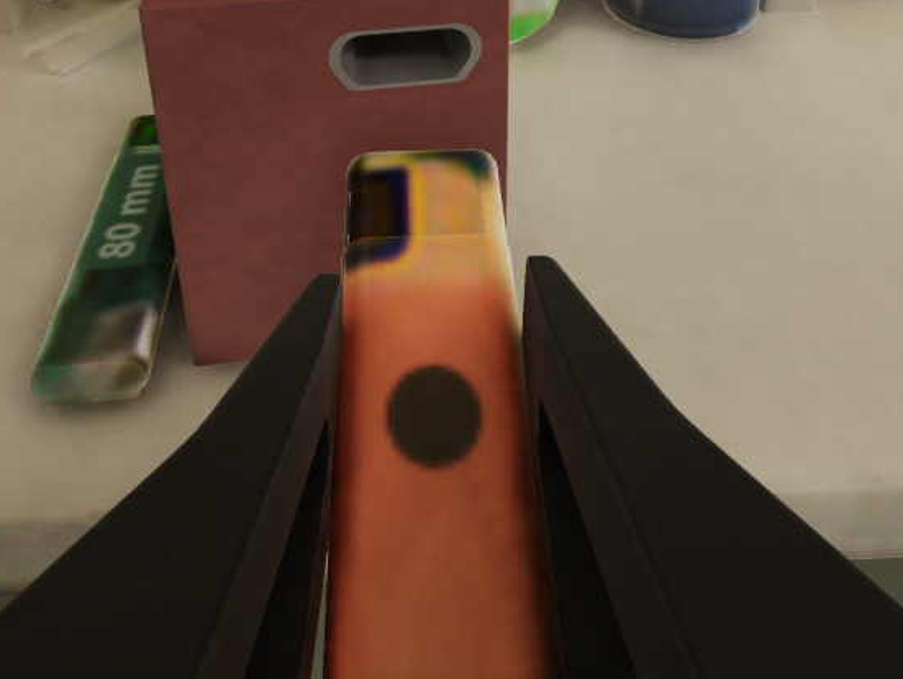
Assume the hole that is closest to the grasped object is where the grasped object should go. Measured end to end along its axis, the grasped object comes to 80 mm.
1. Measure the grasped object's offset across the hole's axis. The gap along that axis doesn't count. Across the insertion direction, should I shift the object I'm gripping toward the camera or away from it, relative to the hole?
I should shift it toward the camera.

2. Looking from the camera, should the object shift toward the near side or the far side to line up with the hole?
Near side

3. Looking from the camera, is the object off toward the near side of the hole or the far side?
Far side

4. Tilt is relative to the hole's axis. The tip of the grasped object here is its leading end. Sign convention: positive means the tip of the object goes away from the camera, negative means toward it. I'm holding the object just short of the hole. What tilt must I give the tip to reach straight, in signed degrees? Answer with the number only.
14

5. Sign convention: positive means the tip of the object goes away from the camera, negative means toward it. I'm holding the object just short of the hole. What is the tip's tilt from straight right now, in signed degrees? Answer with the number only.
-14

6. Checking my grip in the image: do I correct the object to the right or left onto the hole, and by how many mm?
Right, 0.9 mm

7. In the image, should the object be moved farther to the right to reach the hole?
Yes

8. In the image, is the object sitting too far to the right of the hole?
No

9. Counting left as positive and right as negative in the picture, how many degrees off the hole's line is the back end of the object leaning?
7°

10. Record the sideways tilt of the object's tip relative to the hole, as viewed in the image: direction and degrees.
Right, 7°
